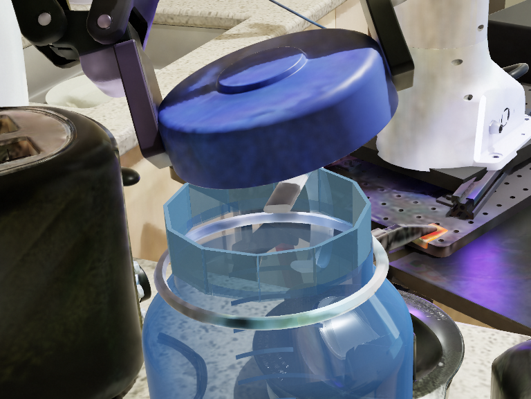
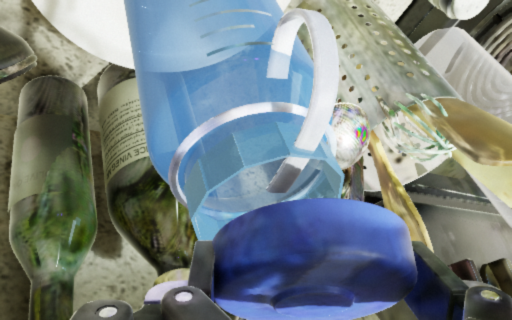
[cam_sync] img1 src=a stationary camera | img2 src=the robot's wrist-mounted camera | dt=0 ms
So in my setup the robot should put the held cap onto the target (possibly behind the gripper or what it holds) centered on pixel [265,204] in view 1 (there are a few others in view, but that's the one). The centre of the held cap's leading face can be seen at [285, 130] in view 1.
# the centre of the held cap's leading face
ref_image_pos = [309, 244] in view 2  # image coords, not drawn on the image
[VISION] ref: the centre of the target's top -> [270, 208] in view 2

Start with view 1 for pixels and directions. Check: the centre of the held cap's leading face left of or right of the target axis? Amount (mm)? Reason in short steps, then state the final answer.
Leading end at [285, 130], target at [265, 204]
Gap along the axis ≈ 22.8 mm
Pushed straight on, it lands at [287, 195]
Its miss has a component of 23.1 px right
Scale that way ≈ 3.08 px/mm
Offset = 23.1 / 3.08 = 7.5 mm
=> Right, 7.5 mm
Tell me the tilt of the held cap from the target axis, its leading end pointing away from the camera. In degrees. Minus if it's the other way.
4
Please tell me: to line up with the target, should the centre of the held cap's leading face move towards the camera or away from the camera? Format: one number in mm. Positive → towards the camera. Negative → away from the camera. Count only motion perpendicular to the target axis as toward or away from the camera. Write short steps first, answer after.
View 1: leading end at [285, 130], target at [265, 204]
View 2: leading end at [309, 244], target at [270, 208]
Let g be the gap along the axis, d the offset away from view 1's camera, and s the offset to the right in view 1
s ≈ 7.5 mm
In view 1 it looks 23.1 mm out along the axis: 0.9 g + 0.44 d - 0.01 s = 23.1
In view 2 it looks 18.0 mm out along the axis: 0.86 g - 0.48 d + 0.17 s = 18.0
Solving: g = 22.8 mm, d = 6.0 mm
=> 6.0
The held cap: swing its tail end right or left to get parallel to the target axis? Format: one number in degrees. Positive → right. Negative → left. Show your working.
Leading end at [285, 130]
20 mm back along its center line: [265, 74]
If it were straight, that would be at [282, 69]
The difference has a component of 17.3 px left
At about 3.27 px/mm, that's 17.3 / 3.27 = 5.3 mm
Its tail end leans asin(5.3 / 20) = 15° that way, so its leading end points right
=> 15
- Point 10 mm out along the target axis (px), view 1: [263, 176]
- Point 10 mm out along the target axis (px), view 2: [277, 228]
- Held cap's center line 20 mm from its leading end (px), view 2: [314, 297]
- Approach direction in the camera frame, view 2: [-0.29, -0.74, 0.61]
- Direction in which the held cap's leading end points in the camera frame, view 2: [-0.02, -0.80, 0.60]
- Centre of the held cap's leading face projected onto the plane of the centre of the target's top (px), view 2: [289, 197]
